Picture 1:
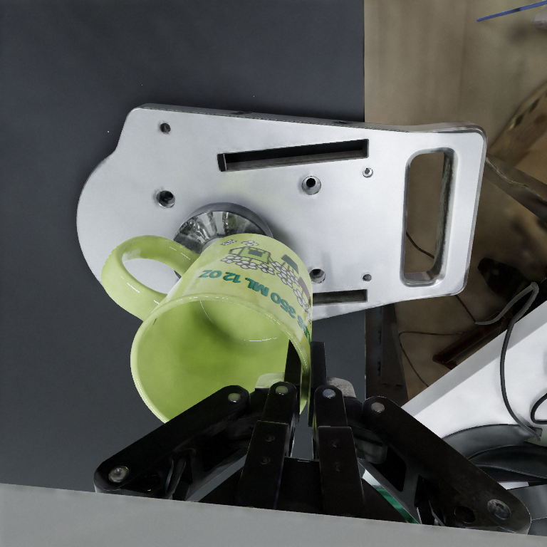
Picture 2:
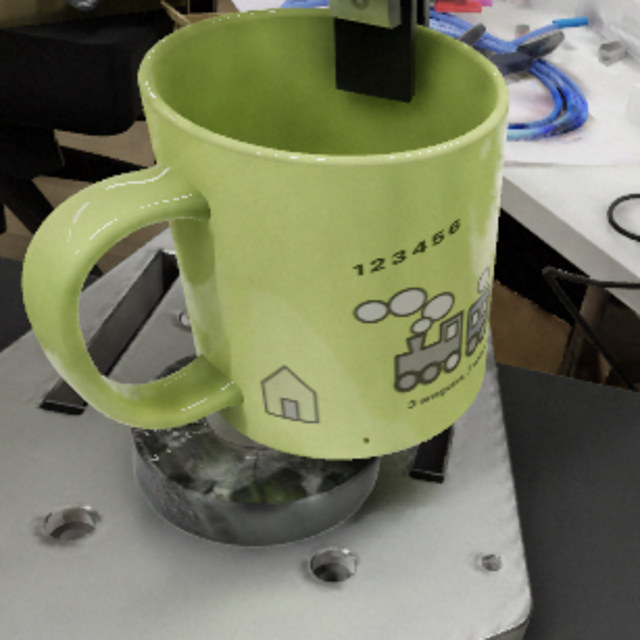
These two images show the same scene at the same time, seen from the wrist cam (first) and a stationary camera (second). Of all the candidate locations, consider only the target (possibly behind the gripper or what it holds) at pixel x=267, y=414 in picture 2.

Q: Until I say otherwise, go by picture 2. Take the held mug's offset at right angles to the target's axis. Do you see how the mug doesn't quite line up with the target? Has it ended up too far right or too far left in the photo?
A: It's ended up too far right.

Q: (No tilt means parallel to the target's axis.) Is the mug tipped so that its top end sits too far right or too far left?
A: left

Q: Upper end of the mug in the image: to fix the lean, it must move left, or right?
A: right

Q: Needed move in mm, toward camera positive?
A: 14.7 mm

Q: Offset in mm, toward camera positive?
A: -14.7 mm

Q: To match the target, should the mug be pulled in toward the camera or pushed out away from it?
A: Pulled in

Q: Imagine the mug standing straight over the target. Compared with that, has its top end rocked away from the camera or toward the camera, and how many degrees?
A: Toward the camera, 2 degrees.

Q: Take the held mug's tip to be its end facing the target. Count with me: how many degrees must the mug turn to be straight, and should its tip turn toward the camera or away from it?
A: 2 degrees, toward the camera.

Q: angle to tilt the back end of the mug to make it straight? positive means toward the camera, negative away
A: -2°
